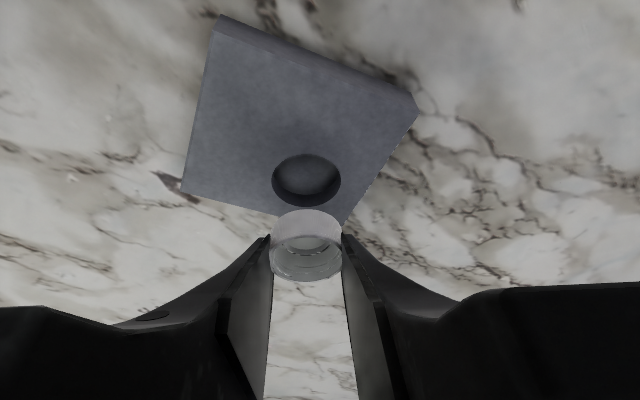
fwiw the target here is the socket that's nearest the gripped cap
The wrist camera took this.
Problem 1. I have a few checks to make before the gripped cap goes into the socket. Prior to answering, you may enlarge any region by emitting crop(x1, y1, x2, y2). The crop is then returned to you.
crop(190, 130, 370, 310)
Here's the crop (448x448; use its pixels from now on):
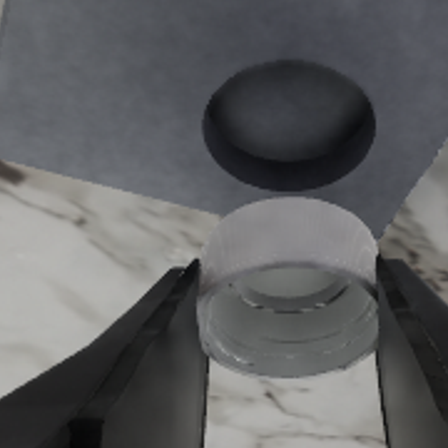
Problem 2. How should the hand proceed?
Shift the gripped cap 6.8 mm toward the camera. Then push it straight in.
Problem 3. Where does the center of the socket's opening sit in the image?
(289, 130)
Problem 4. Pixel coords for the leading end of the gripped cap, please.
(289, 255)
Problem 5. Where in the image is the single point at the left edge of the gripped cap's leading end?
(201, 257)
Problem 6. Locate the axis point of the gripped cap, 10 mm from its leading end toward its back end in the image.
(290, 302)
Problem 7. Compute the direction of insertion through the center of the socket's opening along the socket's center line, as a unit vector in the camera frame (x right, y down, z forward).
[-0.04, -0.69, 0.72]
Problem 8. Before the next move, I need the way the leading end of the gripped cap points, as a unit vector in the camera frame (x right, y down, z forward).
[-0.05, -0.68, 0.73]
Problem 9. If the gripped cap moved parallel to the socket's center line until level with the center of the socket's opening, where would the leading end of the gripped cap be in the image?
(288, 157)
